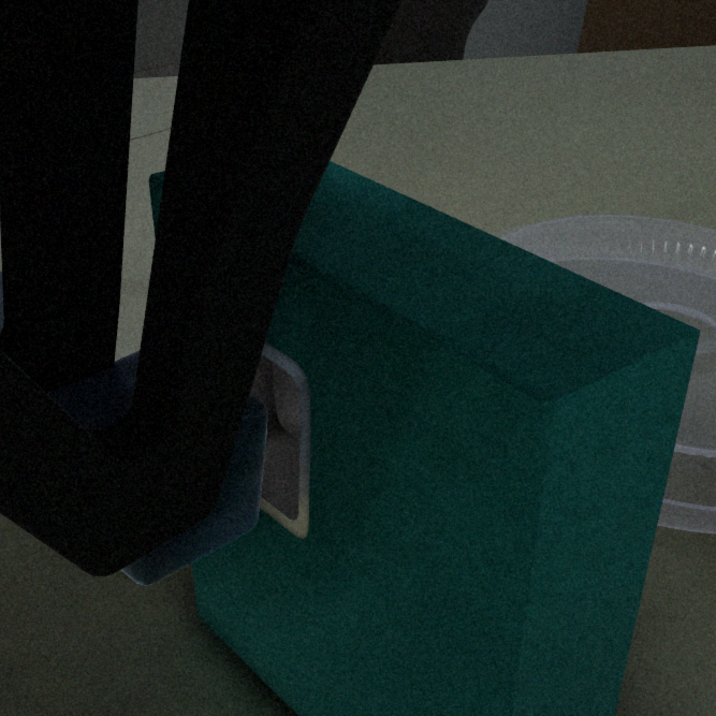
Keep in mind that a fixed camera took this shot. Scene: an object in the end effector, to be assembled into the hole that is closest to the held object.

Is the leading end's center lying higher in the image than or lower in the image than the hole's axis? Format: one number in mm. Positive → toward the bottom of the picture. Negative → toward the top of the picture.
0.2
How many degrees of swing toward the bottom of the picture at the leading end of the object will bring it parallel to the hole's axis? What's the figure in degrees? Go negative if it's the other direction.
4
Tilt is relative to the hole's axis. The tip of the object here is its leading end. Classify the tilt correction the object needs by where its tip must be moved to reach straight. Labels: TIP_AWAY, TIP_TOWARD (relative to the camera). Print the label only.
TIP_TOWARD
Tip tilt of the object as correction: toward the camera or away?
As correction, the tip should be tilted 7° toward the camera.
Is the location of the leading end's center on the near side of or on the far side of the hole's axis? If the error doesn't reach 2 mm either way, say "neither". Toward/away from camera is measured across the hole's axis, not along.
neither
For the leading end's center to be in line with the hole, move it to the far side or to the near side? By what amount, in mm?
0.6 mm to the near side
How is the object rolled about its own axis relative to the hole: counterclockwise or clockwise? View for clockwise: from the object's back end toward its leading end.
clockwise
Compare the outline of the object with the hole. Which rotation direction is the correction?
Counterclockwise
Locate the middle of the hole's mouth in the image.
(246, 419)
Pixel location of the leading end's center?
(219, 431)
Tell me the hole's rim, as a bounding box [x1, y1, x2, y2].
[189, 305, 303, 532]
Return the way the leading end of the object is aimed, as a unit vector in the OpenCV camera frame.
[0.66, -0.41, 0.62]
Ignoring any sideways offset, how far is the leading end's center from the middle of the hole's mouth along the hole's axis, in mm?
3.5 mm
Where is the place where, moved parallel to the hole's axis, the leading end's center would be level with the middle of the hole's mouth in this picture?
(244, 421)
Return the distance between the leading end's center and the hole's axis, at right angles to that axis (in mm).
0.6
